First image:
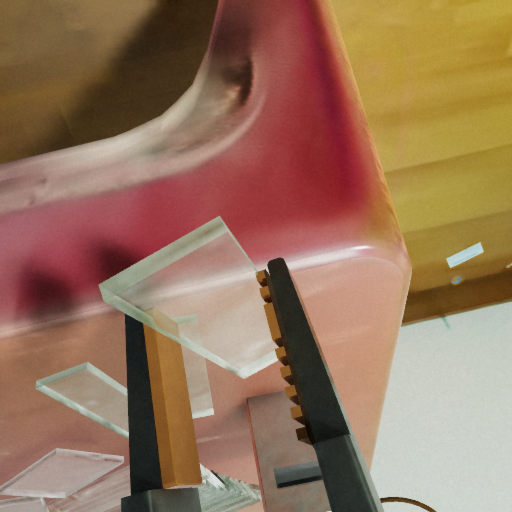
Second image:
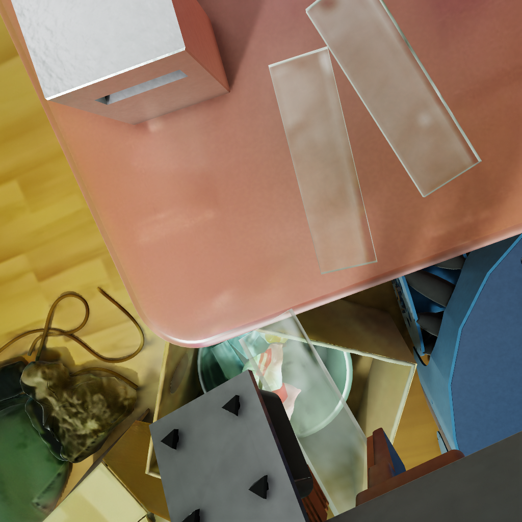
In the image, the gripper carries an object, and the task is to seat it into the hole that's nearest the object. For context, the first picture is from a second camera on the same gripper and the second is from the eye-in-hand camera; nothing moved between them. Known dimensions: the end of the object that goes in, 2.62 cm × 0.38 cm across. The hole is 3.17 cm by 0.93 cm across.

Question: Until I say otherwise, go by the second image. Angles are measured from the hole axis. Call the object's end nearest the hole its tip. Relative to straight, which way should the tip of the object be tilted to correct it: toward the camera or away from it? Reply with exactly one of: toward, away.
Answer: toward

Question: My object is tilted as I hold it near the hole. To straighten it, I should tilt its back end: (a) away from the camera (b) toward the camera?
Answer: a

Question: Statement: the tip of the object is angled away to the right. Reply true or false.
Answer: false

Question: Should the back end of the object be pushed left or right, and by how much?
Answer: Left, 12°

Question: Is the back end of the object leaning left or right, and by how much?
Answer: Right, 12°

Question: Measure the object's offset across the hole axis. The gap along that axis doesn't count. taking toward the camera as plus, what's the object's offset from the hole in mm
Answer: -9 mm

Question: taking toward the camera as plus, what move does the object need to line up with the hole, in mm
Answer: +9 mm

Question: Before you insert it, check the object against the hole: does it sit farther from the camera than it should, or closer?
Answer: Farther

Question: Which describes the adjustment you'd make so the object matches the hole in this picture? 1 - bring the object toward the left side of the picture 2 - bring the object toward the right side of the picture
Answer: 1

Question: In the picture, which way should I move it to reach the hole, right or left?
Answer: left

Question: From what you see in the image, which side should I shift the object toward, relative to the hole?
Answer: The left
